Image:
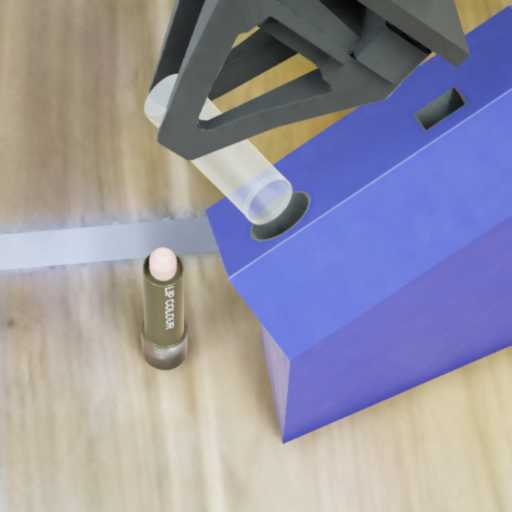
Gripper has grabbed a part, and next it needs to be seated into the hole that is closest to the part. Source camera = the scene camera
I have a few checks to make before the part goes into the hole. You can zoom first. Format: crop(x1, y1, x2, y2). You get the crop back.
crop(90, 30, 400, 340)
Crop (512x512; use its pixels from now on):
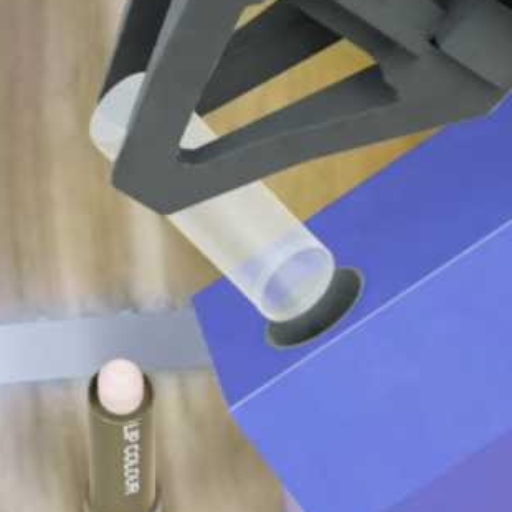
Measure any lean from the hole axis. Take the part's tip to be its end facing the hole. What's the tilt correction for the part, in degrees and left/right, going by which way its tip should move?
7° left
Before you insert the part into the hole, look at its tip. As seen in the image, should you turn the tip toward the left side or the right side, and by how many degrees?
The left side, 7 degrees
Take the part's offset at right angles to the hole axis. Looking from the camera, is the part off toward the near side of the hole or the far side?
Near side
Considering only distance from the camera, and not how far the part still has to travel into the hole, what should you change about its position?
Move it farther from the camera
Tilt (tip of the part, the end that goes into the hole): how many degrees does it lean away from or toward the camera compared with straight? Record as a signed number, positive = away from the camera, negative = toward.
9°
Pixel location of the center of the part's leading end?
[297, 284]
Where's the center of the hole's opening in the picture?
[314, 307]
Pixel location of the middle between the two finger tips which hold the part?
[129, 160]
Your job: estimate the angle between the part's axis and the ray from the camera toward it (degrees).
57
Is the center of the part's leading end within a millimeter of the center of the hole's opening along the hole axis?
No
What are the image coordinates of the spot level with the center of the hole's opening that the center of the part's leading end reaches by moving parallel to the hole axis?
[321, 316]
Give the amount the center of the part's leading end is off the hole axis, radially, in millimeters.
6
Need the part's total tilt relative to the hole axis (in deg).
11
